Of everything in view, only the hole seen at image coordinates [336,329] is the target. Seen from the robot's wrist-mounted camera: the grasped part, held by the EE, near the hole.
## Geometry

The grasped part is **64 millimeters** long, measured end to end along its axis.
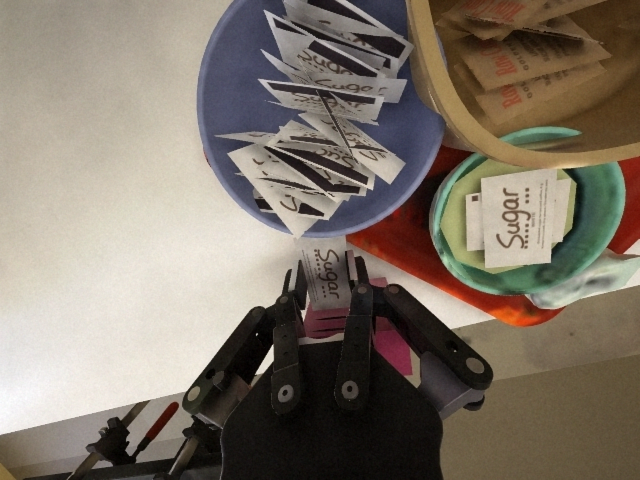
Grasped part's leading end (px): (332, 308)
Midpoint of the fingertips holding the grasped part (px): (325, 261)
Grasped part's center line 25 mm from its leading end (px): (326, 280)
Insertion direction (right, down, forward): [0.19, 0.95, 0.23]
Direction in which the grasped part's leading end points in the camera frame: [0.18, 0.98, 0.11]
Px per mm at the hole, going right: 1.4
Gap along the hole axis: 3.0 mm
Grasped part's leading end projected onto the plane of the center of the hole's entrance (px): (332, 311)
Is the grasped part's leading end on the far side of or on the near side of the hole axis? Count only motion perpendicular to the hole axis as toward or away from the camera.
Far side
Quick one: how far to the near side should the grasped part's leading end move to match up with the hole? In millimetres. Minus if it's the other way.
22.8
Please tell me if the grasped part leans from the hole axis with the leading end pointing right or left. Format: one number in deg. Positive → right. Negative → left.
-1
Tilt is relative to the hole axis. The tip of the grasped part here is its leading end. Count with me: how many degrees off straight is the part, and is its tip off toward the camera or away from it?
7 degrees, toward the camera.
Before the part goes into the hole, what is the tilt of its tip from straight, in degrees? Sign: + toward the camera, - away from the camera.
+7°
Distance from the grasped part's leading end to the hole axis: 22.8 mm
